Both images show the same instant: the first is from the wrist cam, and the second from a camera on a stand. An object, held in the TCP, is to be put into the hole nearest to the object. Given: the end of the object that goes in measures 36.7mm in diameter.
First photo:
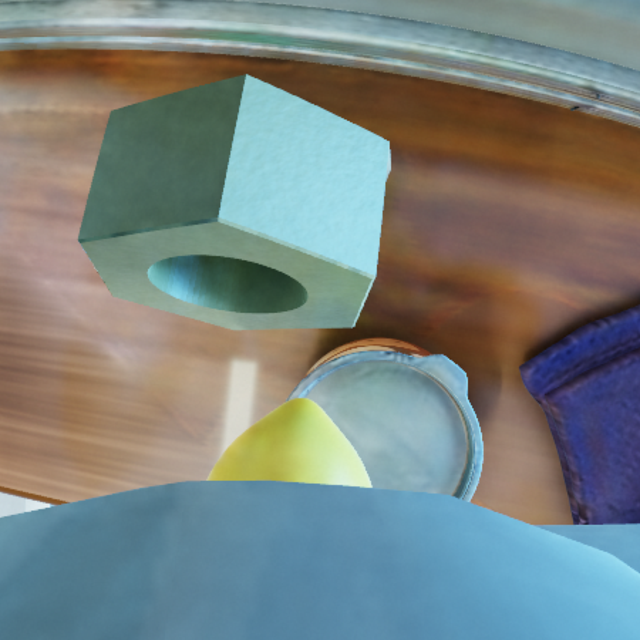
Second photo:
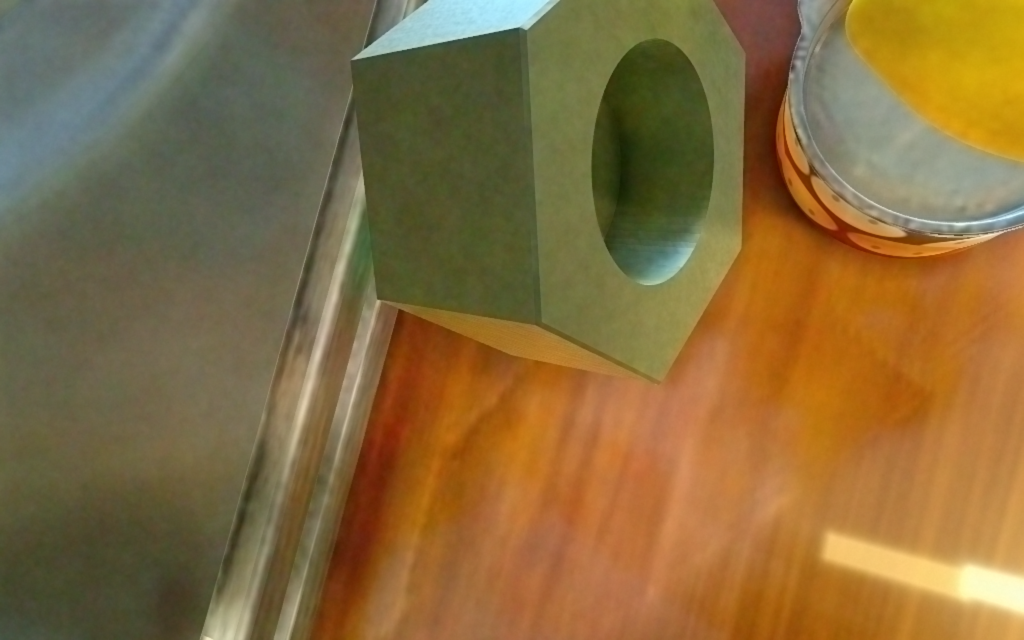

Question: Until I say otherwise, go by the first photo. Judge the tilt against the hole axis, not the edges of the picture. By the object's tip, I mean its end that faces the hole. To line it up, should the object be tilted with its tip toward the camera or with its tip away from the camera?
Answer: Tilt it 2° with its tip away from the camera.
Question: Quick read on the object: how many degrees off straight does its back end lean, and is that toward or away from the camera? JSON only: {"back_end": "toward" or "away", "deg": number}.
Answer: {"back_end": "away", "deg": 2}
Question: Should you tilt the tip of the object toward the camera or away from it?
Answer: away
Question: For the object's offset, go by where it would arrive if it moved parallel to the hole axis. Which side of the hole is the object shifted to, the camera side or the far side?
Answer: The camera side, 1.2 mm.
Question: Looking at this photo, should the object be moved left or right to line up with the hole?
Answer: It should be moved left.
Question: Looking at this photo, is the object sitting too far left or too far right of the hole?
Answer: It's sitting too far right.
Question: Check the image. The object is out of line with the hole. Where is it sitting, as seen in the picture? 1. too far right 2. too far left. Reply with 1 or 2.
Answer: 1
